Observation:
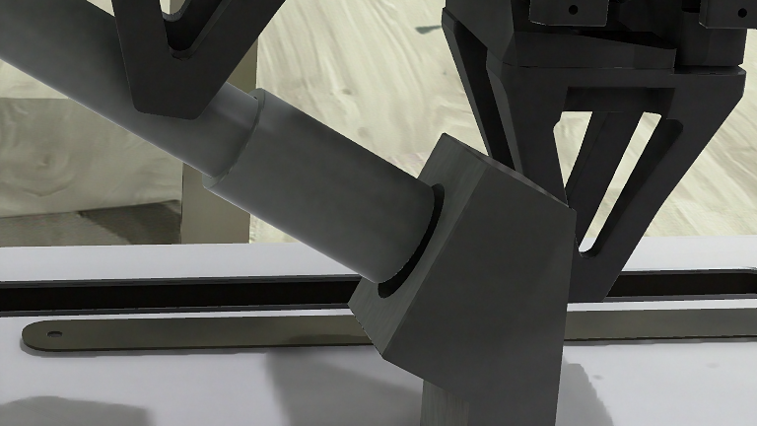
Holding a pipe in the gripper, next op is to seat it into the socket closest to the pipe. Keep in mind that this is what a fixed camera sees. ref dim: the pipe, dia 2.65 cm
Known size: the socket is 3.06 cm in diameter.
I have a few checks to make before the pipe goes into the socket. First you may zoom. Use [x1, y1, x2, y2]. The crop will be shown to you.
[130, 0, 520, 390]
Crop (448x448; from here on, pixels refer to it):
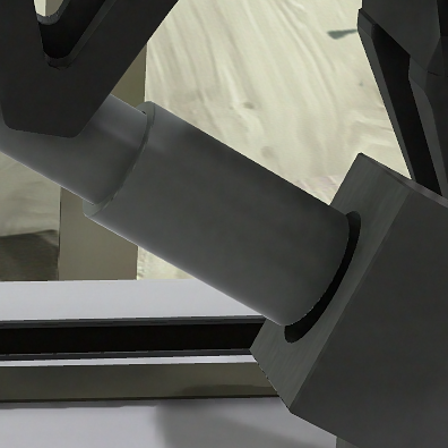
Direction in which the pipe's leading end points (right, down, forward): [0.81, 0.47, 0.35]
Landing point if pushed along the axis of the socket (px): [322, 275]
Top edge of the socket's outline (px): [356, 211]
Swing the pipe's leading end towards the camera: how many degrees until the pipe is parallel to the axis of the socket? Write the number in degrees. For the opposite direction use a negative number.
7
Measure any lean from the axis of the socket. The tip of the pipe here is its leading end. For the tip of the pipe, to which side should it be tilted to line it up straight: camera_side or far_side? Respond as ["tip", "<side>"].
["tip", "camera_side"]
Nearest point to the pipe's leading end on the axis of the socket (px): [311, 271]
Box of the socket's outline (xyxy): [284, 211, 360, 342]
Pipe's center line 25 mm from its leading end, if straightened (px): [207, 214]
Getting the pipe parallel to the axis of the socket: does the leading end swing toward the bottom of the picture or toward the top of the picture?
Up
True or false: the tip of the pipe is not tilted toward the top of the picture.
True
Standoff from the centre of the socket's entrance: 2.6 mm
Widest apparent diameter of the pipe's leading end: 127 px
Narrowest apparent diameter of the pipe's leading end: 46 px
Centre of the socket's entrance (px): [322, 276]
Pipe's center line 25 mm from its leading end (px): [212, 212]
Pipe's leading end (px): [311, 269]
